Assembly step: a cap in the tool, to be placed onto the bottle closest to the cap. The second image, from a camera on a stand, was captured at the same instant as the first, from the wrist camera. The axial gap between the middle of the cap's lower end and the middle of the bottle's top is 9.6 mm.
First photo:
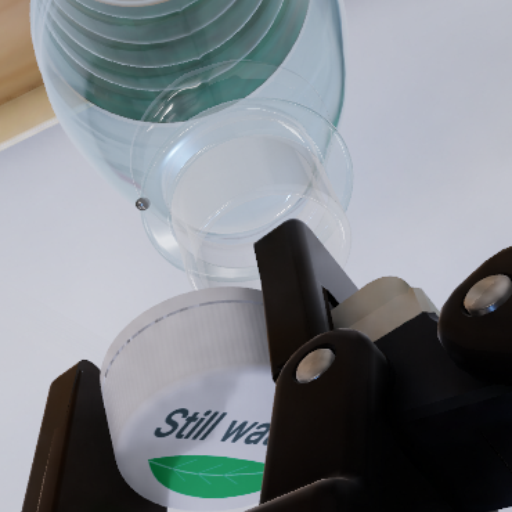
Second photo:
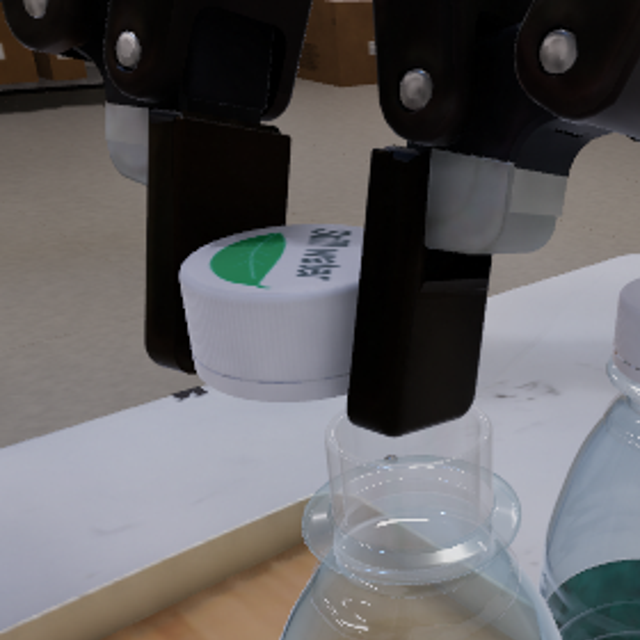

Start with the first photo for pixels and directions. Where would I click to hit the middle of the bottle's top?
(269, 257)

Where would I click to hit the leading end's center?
(209, 367)

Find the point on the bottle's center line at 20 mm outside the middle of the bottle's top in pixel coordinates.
(303, 348)

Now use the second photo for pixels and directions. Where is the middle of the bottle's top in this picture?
(409, 426)

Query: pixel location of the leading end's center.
(310, 352)

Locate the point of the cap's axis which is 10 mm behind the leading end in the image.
(301, 290)

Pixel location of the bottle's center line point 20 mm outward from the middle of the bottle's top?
(403, 303)

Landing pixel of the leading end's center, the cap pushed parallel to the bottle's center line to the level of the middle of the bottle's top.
(316, 408)

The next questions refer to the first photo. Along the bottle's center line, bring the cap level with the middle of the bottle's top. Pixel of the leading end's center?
(198, 324)

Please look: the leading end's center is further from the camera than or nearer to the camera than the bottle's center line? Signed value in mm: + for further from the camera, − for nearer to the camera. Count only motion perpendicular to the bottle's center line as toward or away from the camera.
+9

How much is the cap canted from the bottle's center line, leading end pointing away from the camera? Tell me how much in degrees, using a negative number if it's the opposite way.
-3
